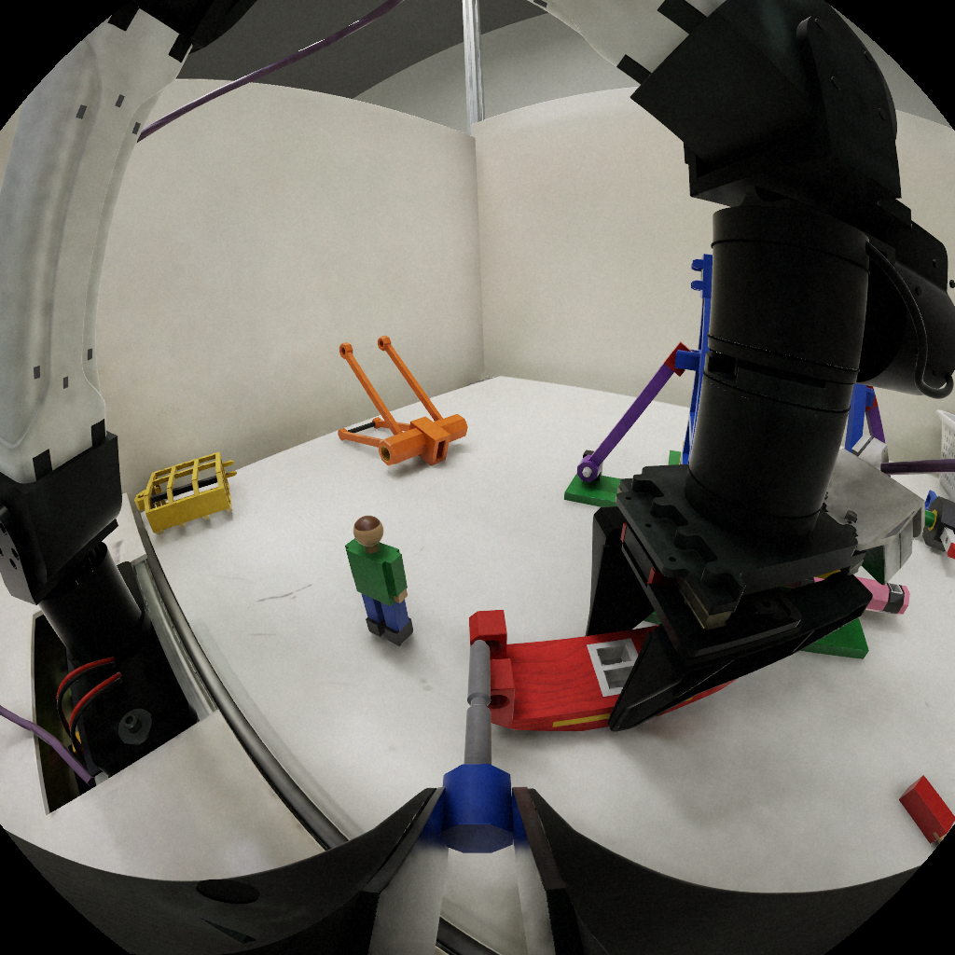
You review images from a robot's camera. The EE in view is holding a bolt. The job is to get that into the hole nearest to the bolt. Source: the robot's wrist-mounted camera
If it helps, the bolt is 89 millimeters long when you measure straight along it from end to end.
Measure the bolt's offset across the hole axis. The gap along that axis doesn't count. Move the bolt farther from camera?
Yes
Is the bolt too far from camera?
No
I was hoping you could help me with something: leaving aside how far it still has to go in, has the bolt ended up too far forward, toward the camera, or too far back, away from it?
forward
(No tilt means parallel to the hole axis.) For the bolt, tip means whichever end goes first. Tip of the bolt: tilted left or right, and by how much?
Right by 3°
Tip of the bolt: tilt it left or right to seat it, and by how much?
Left by 3°
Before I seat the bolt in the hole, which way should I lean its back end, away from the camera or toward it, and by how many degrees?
Away from the camera, by 15 degrees.
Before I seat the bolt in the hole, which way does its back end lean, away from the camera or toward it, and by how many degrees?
Toward the camera, by 15 degrees.
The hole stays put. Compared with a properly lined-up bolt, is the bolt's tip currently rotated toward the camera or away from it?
The tip is rotated 15° away from the camera.
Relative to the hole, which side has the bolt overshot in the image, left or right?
Left
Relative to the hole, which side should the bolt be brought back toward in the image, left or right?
Right
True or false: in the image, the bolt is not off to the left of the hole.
False
